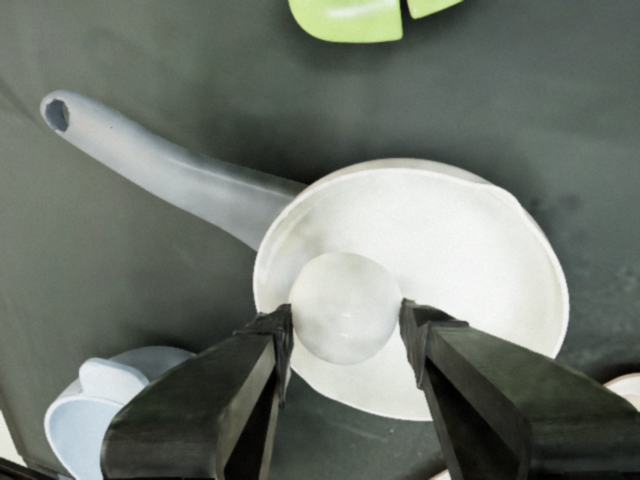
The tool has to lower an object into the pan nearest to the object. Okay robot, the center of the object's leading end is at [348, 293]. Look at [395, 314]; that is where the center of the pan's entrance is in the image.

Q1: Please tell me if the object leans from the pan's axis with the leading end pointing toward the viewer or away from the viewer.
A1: Toward

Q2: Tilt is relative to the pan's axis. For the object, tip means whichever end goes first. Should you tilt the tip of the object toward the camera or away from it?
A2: away

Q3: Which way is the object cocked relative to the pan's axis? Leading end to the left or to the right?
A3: Left

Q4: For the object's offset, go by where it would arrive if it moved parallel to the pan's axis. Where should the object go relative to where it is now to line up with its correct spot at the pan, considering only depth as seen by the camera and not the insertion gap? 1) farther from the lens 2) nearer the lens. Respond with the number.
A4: 1

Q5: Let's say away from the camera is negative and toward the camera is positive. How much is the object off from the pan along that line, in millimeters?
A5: +9.8 mm

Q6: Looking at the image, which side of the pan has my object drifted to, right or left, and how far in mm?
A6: Left, 18.6 mm

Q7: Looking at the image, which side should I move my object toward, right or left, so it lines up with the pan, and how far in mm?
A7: Right, 18.6 mm
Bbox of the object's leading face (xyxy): [297, 250, 401, 330]
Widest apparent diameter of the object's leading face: 106 px
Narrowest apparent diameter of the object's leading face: 77 px
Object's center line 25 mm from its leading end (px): [333, 346]
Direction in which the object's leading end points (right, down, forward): [0.24, -0.56, 0.79]
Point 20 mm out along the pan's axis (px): [389, 352]
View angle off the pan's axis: 39°
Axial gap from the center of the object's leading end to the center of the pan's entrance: 7.1 mm
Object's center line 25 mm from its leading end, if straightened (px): [332, 340]
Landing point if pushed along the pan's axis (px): [352, 282]
